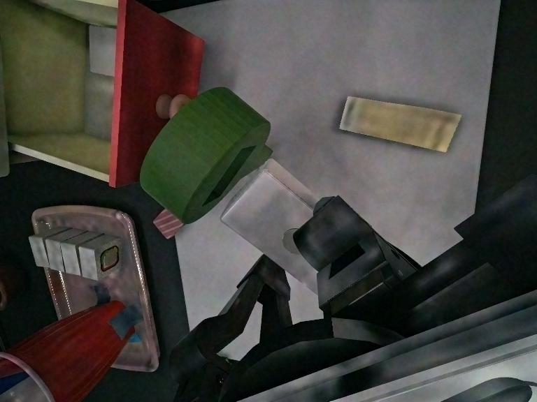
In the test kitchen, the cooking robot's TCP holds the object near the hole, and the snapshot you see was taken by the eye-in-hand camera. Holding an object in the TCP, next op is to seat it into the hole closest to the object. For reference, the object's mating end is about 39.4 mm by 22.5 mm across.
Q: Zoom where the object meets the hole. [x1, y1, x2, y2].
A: [130, 60, 320, 250]
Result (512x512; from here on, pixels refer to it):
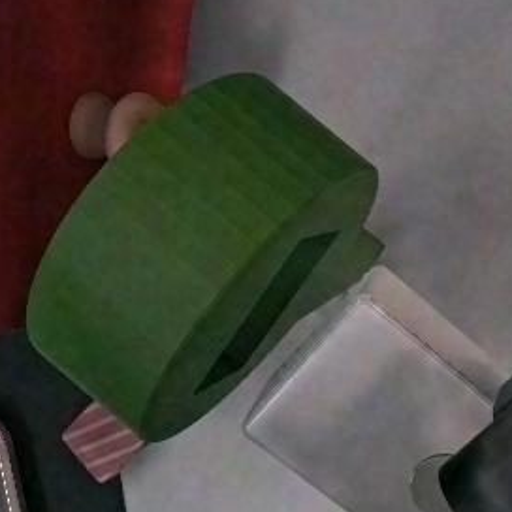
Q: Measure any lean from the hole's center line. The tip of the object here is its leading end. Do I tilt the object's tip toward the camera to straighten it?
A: No.
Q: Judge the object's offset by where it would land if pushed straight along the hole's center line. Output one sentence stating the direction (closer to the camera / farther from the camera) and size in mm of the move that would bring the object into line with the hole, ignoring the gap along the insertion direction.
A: Move it 16.3 mm farther from the camera.
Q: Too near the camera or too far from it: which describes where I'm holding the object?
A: Too near the camera.
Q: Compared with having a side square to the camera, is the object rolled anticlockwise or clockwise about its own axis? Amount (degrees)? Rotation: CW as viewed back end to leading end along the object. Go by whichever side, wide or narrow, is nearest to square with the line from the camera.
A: 23.9° anticlockwise
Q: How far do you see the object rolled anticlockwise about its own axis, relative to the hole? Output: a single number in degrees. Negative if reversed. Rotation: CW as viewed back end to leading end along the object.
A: 1.3
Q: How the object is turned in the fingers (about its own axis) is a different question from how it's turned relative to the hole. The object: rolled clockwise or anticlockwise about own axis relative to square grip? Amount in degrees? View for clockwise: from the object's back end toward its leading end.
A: 0.7° anticlockwise
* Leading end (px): (306, 342)
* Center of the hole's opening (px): (268, 310)
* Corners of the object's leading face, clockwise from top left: (375, 257), (361, 291), (235, 430), (263, 383)
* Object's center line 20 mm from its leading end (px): (382, 404)
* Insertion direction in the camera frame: [-0.77, -0.64, 0.04]
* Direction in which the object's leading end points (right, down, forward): [-0.76, -0.63, -0.19]
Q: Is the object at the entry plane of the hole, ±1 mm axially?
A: No
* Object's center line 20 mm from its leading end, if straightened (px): (383, 406)
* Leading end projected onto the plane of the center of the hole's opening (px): (256, 299)
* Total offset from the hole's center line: 16.3 mm
